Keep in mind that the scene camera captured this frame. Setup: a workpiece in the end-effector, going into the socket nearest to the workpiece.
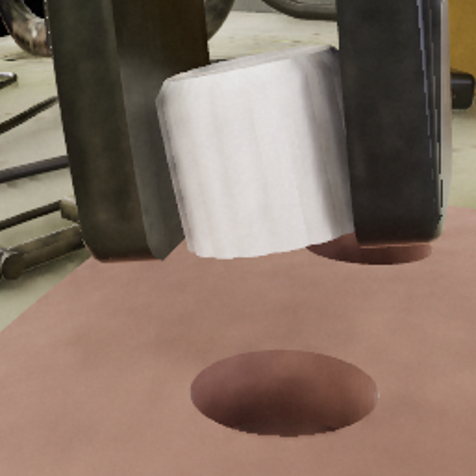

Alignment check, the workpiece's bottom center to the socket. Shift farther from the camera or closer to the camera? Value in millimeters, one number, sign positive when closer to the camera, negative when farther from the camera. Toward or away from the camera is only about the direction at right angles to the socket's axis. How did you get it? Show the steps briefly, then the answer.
Bottom at [282, 224], socket at [283, 388]
Gap along the axis ≈ 18.4 mm
Pushed straight in, it lands at [283, 390]
Its miss has a component of 1.7 px closer to the camera
Scale that way ≈ 4.89 px/mm
Offset = 1.7 / 4.89 = 0.3 mm
So: -0.3
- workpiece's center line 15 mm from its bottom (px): [251, 71]
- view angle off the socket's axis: 59°
